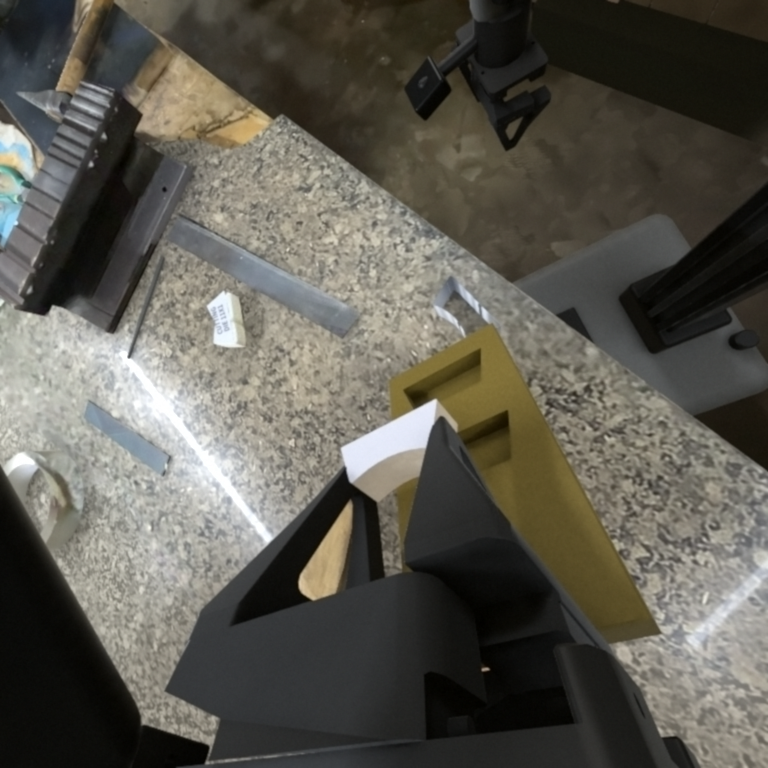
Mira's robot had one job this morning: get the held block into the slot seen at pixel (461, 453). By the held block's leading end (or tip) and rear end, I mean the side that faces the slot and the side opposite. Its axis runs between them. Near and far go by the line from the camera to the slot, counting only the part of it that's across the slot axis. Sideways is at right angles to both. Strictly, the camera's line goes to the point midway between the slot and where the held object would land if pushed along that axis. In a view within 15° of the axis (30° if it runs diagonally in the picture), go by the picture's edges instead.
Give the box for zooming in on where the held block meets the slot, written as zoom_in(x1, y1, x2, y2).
zoom_in(280, 370, 520, 610)
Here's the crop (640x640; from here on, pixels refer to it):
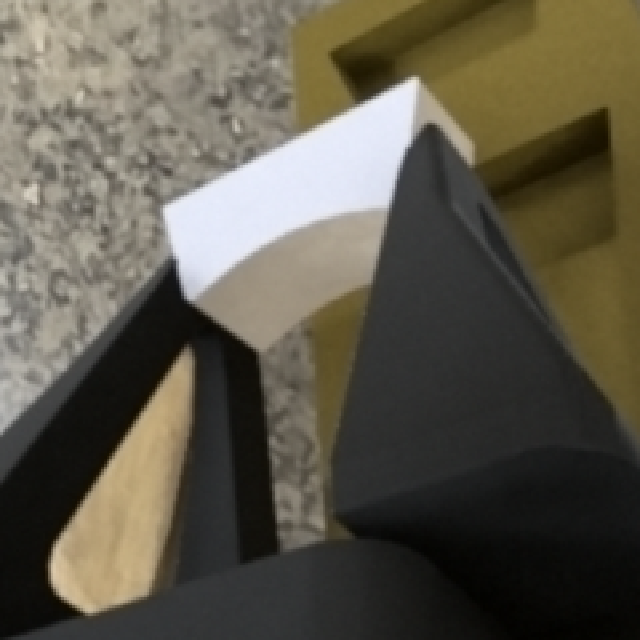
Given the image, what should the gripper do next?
Shift the held block 19.5 mm right. Then push it straight in.
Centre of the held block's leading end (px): [350, 255]
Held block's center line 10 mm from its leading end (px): [315, 224]
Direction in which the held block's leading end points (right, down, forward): [0.58, 0.61, 0.54]
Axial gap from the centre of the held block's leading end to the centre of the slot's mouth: 18.1 mm
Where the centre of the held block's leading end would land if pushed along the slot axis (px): [407, 308]
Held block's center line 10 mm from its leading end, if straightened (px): [316, 223]
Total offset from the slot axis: 19.5 mm
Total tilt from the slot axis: 1°
